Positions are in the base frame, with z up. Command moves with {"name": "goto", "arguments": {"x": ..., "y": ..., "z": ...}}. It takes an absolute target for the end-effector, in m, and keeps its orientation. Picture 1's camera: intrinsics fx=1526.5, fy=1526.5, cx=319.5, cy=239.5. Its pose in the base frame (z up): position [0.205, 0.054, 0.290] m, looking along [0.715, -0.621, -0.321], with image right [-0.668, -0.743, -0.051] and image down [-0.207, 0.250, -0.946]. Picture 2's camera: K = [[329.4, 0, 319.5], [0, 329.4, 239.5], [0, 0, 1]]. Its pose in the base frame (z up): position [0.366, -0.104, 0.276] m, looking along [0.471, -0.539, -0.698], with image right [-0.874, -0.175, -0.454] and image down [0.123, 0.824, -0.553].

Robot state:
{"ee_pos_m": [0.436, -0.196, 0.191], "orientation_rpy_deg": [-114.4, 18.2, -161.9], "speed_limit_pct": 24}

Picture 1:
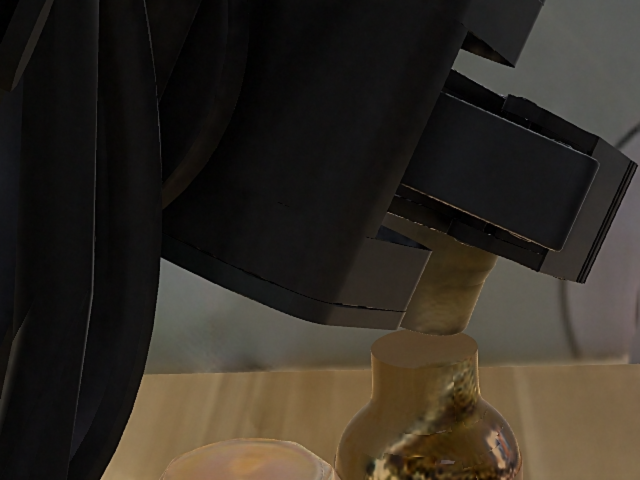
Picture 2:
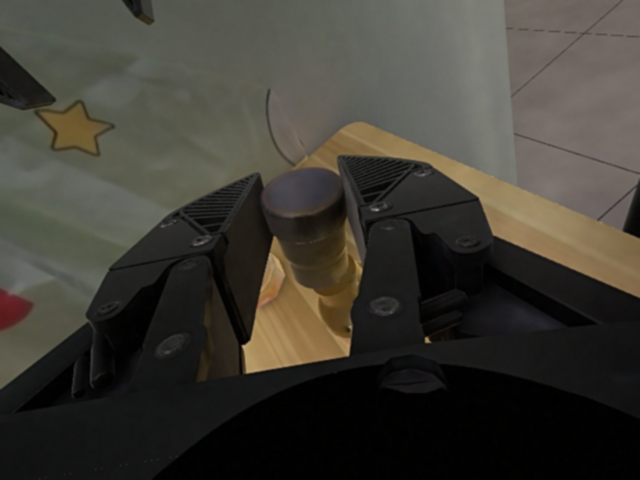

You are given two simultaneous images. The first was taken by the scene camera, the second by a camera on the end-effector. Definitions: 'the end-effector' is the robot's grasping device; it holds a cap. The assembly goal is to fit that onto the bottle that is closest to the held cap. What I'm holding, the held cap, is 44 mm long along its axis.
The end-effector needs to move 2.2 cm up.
{"name": "goto", "arguments": {"x": 0.436, "y": -0.196, "z": 0.213}}
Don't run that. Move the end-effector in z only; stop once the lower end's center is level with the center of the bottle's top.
{"name": "goto", "arguments": {"x": 0.436, "y": -0.196, "z": 0.181}}
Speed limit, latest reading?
24%
